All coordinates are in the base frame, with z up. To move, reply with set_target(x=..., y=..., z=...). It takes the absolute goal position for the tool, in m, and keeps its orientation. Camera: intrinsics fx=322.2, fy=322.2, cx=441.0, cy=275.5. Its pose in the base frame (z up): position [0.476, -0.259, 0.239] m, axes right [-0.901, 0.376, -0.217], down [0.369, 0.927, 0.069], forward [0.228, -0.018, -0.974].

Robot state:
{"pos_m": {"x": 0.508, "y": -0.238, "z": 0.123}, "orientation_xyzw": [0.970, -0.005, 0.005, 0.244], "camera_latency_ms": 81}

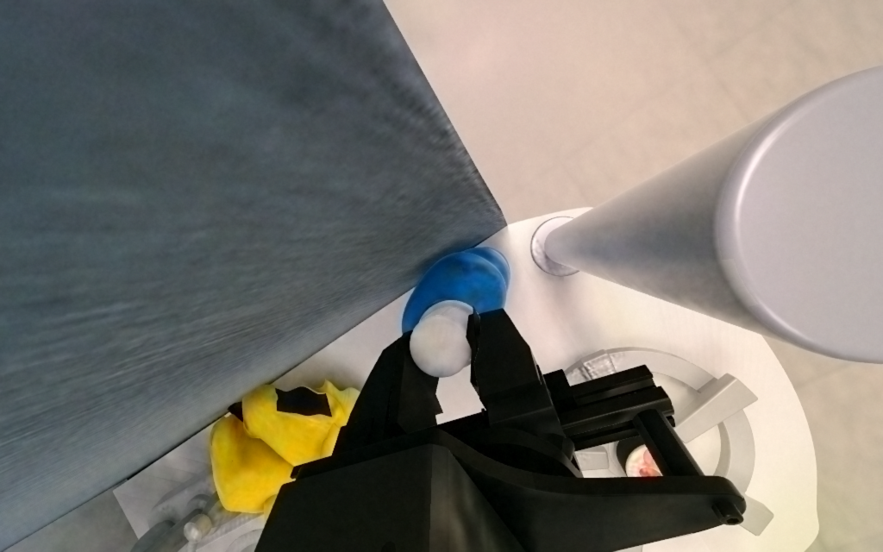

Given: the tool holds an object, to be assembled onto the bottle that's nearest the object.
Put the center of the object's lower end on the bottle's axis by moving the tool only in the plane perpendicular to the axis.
set_target(x=0.513, y=-0.243, z=0.123)
